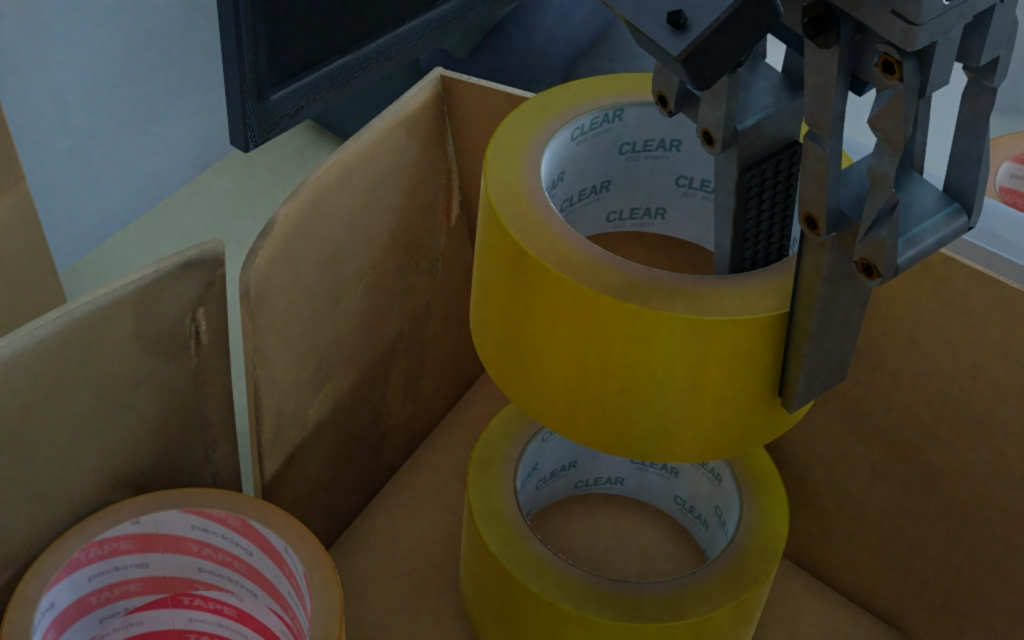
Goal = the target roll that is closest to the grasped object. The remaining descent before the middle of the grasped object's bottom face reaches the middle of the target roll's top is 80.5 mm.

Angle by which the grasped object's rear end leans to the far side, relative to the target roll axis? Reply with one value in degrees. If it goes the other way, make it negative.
-1
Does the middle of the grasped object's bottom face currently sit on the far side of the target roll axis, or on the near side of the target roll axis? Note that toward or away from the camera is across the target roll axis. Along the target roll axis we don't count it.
Far side
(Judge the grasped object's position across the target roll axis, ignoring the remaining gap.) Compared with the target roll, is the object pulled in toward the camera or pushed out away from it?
Pushed out
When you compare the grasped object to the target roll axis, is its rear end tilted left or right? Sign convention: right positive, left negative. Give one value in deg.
1
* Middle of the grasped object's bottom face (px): (647, 325)
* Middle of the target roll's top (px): (628, 487)
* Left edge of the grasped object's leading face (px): (474, 287)
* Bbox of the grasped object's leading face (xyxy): [469, 213, 825, 464]
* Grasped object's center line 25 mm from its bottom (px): (660, 269)
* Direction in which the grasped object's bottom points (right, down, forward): [-0.09, 0.72, 0.69]
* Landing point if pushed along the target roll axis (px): (615, 481)
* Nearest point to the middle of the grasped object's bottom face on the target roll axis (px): (661, 332)
